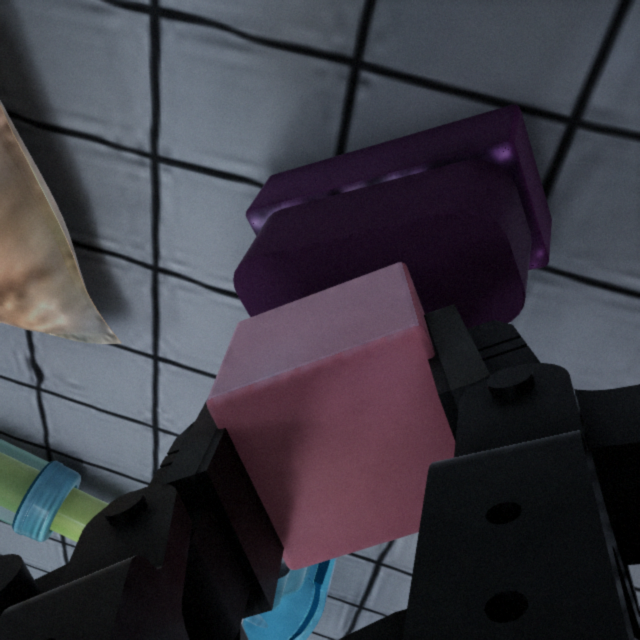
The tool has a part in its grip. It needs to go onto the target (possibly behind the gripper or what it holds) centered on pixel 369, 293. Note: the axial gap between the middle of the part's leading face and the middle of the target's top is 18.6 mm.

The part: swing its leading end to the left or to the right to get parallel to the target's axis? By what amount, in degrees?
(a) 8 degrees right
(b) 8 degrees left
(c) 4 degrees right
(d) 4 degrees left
a
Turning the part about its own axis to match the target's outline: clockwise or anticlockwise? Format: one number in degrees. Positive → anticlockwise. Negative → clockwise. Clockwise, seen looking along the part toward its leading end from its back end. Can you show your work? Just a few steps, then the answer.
Across its leading end, its midline runs from (269,394) to (433,336)
Matched to the target, that would run from (268,394) to (433,337)
So it's rolled about 0°
Final answer: 0
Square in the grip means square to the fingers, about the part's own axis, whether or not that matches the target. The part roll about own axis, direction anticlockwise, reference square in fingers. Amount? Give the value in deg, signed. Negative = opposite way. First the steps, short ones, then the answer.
Across its leading end, its midline runs from (269,394) to (433,336)
Square in the fingers, that would run from (268,393) to (433,337)
So it's rolled about 1° anticlockwise
Final answer: +1
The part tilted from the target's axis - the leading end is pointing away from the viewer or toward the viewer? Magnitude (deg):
Away, 23 degrees
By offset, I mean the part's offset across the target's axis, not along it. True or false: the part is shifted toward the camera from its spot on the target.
False
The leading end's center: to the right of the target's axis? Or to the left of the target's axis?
Right
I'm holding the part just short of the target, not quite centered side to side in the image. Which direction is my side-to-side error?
Rightward.
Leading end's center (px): (349,366)
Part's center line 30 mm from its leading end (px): (351,449)
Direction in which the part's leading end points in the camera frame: [0.03, -0.35, 0.94]
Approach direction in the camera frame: [0.27, -0.63, 0.73]
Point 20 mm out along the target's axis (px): (345,359)
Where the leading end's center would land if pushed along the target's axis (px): (371,305)
